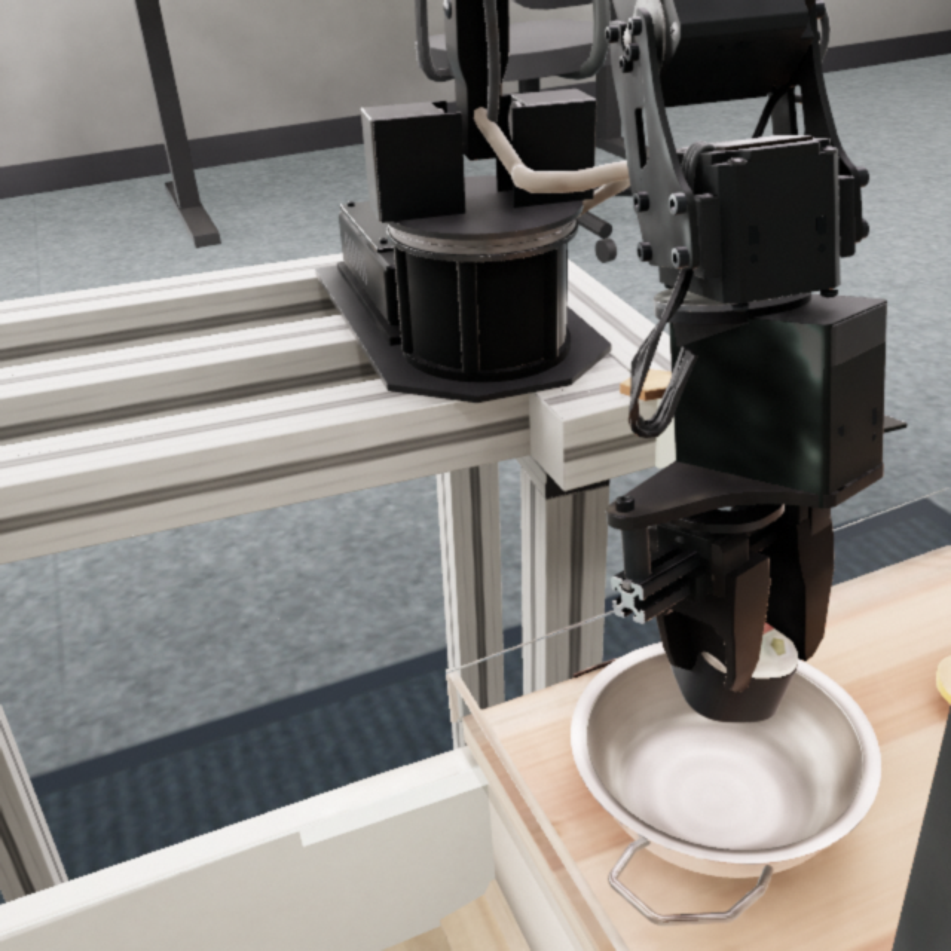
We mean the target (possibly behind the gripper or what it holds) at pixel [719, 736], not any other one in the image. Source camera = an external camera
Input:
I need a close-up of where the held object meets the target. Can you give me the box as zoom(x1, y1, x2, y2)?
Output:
zoom(370, 401, 920, 951)
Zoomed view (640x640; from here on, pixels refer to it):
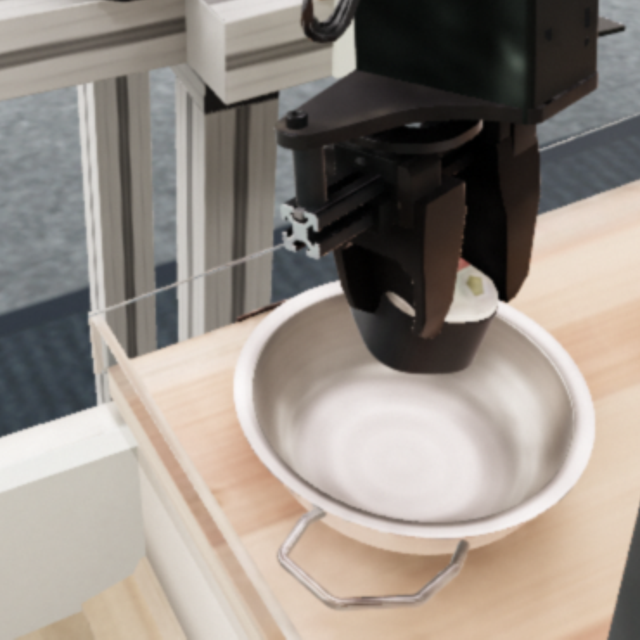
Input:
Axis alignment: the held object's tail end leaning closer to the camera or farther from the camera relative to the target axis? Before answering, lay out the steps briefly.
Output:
If it were straight, the held object would be seen about 48° from end-on
It's seen about 46° from end-on
Its tail end leans 48 - 46 = 2° closer to the camera, so its leading end points farther from the camera
=> closer
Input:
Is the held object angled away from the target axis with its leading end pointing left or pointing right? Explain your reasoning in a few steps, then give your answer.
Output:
Leading end at (410, 327)
10 mm back along its center line: (421, 301)
If it were straight, that would be at (413, 298)
The difference has a component of 8.2 px right
At about 4.01 px/mm, that's 8.2 / 4.01 = 2.0 mm
Its tail end leans asin(2.0 / 10) = 12° that way, so its leading end points left
=> left
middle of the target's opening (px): (407, 389)
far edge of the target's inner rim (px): (416, 287)
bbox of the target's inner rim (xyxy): [250, 286, 572, 520]
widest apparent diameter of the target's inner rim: 327 px
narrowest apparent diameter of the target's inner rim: 228 px
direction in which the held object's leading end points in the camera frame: [-0.12, 0.80, 0.59]
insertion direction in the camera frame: [0.06, 0.85, 0.52]
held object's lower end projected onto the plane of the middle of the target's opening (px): (405, 390)
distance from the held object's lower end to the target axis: 0.5 mm
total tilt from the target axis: 12°
